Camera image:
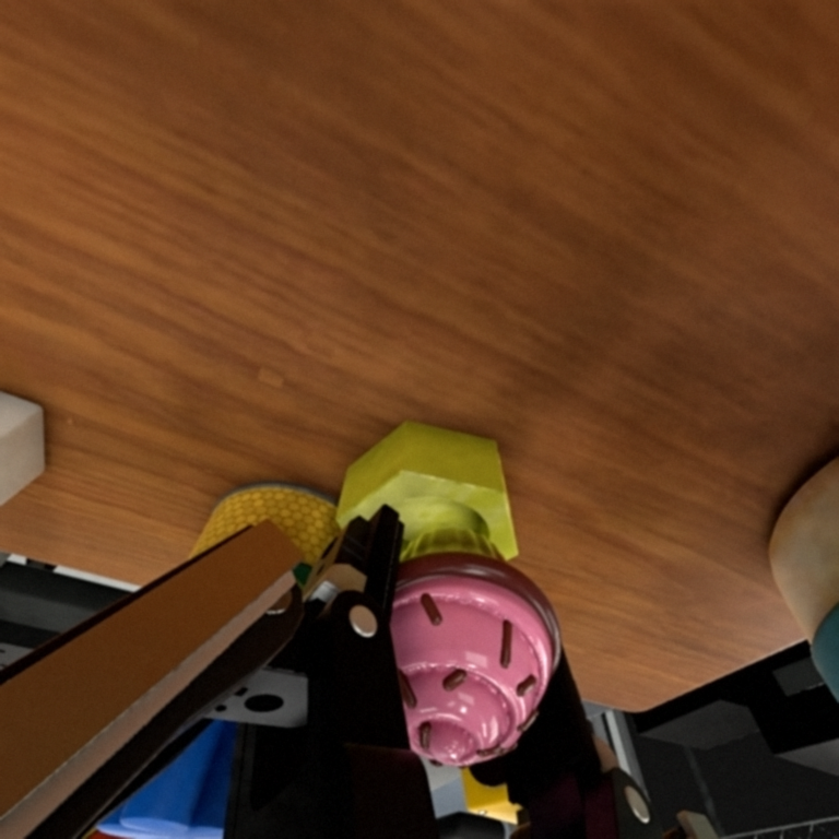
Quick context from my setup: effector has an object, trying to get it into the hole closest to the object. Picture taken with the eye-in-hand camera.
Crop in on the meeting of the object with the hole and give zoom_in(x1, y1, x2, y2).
zoom_in(230, 419, 650, 839)
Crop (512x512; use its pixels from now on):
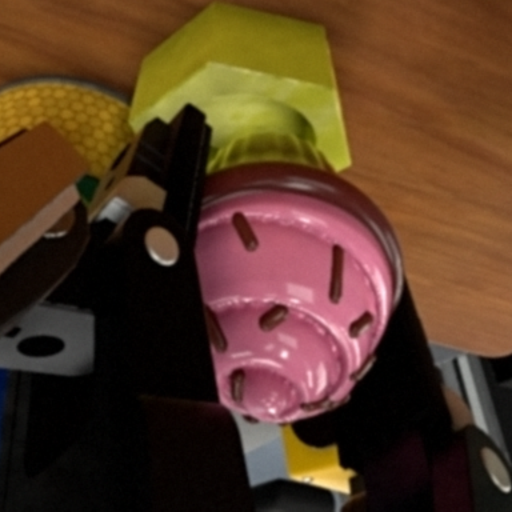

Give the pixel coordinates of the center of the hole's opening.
(242, 145)

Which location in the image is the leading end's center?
(270, 185)

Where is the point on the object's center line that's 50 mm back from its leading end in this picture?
(275, 397)

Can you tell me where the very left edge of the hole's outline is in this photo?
(168, 144)

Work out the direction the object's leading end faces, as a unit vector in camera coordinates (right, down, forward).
[0.06, -0.33, 0.94]

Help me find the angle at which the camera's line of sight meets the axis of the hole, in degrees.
53°

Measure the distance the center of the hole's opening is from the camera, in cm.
14.5 cm

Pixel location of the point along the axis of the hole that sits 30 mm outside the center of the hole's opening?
(240, 255)

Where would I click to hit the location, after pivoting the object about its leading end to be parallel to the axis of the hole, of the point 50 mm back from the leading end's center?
(279, 442)

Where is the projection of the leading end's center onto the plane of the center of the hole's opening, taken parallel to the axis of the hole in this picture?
(269, 144)

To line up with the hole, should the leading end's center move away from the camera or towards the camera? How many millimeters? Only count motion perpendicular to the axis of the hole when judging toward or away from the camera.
0 mm

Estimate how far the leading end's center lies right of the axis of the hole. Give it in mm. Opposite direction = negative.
7

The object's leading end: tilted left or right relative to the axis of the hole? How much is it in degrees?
right, 1°

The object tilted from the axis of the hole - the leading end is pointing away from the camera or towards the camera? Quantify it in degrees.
away, 17°

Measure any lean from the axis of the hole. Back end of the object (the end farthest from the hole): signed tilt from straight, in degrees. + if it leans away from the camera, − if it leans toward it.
-17°
